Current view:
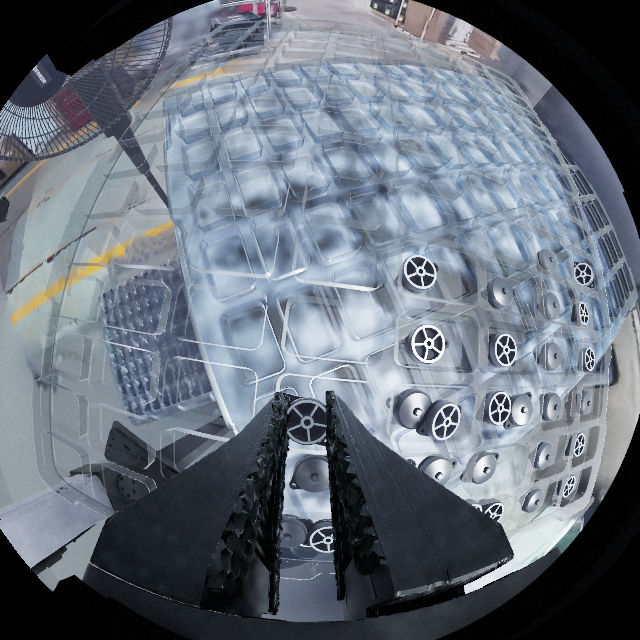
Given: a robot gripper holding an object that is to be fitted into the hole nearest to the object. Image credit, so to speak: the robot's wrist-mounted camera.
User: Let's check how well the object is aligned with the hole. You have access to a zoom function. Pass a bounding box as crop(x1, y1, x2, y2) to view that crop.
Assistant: crop(180, 270, 410, 500)
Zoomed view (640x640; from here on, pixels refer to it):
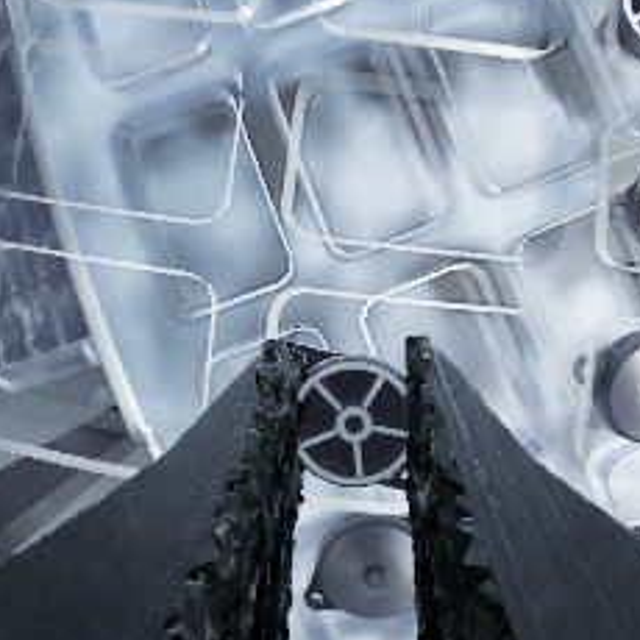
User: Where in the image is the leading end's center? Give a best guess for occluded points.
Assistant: [353, 416]
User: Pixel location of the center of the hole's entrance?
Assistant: [403, 387]
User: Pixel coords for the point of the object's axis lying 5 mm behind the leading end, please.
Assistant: [353, 422]
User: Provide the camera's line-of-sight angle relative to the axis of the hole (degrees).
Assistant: 10°
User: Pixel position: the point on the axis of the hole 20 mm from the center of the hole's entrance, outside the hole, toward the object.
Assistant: [417, 414]
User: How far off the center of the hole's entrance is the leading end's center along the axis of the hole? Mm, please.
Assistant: Unclear when looking along the axis: probably 0 to 7 mm. A look from the side would help.
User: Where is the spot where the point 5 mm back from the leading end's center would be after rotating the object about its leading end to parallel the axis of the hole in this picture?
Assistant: [354, 423]
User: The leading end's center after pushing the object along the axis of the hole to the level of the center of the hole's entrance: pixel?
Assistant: [353, 414]
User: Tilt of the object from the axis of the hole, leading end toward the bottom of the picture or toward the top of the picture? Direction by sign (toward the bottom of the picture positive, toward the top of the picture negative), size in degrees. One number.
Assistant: 2
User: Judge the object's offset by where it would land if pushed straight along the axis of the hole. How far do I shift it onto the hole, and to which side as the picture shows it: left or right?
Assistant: 7 mm to the right
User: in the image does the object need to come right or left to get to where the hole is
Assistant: right
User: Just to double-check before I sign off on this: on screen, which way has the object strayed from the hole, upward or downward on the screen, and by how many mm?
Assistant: Downward, 4 mm
